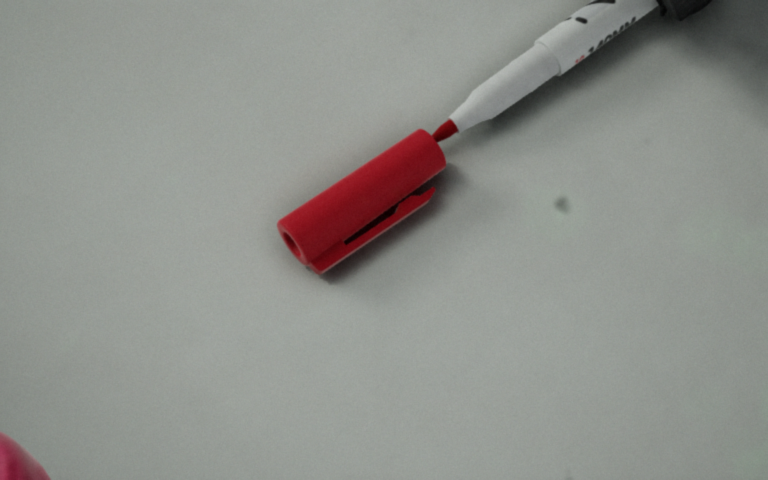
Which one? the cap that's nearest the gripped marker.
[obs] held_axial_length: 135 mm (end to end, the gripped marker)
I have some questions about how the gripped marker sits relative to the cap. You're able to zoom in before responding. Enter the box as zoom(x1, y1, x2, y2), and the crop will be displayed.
zoom(360, 20, 530, 190)
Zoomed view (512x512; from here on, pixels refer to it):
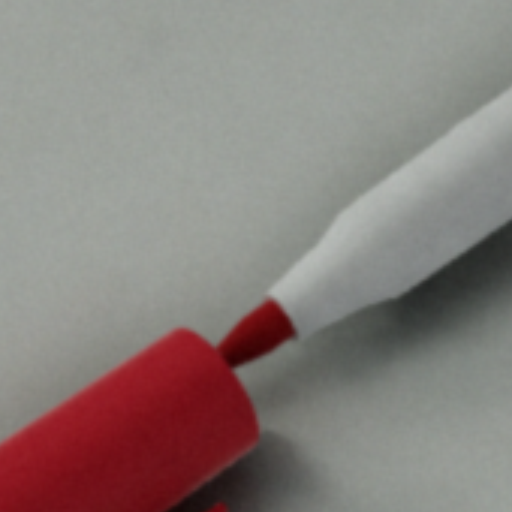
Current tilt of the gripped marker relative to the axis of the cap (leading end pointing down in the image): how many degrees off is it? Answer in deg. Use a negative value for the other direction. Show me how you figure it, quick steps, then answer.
Leading end at (213, 365)
20 mm back along its center line: (414, 222)
If it were straight, that would be at (414, 228)
The difference has a component of 4.5 px up in the image
At about 12.87 px/mm, that's 4.5 / 12.87 = 0.3 mm
Its tail end leans asin(0.3 / 20) = 1° that way, so its leading end points down in the image
Answer: 1
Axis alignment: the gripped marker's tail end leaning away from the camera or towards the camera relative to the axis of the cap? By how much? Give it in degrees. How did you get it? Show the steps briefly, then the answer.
Leading end at (213, 365)
20 mm back along its center line: (414, 222)
If it were straight, that would be at (414, 228)
The difference has a component of 3.9 px towards the camera
At about 4.8 px/mm, that's 3.9 / 4.8 = 0.8 mm
Its tail end leans asin(0.8 / 20) = 2° that way, so its leading end points away from the camera
Answer: 2° towards
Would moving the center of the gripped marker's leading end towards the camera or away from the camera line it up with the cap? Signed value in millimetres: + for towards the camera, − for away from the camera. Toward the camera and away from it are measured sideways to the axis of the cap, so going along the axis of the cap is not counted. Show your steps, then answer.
Leading end at (213, 365), cap at (217, 385)
Gap along the axis ≈ 1.5 mm
Pushed straight in, it lands at (197, 376)
Its miss has a component of 10.5 px away from the camera
Scale that way ≈ 4.2 px/mm
Offset = 10.5 / 4.2 = 2.5 mm
Answer: 2.5
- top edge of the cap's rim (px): (182, 334)
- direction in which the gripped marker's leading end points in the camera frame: [-0.79, 0.57, -0.23]
